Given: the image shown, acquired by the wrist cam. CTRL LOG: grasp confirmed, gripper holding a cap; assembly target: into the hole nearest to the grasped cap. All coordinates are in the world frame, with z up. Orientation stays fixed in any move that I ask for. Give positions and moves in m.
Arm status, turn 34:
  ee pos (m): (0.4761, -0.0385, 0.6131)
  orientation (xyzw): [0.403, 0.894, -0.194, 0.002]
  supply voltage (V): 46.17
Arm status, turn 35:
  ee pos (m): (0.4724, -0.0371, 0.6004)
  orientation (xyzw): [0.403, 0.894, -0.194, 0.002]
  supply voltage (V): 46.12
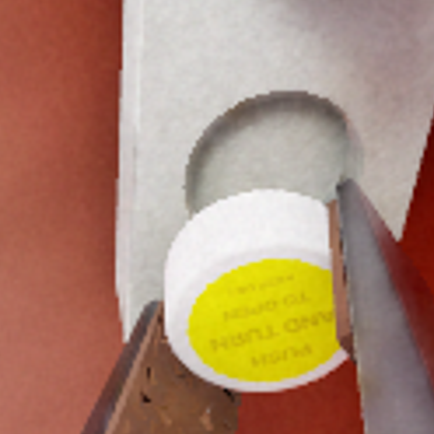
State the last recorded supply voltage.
46.12 V

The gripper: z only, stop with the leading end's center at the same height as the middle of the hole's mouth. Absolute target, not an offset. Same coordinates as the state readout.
(0.4724, -0.0371, 0.5830)

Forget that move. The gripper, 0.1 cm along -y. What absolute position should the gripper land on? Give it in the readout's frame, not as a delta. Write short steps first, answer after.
Now at (0.4724, -0.0371, 0.6004)
Move by (0.0000, -0.0010, 0.0000)
x: 0.4724 + 0.0000 = 0.4724
y: -0.0371 - 0.0010 = -0.0381
z: 0.6004 + 0.0000 = 0.6004
Answer: (0.4724, -0.0381, 0.6004)
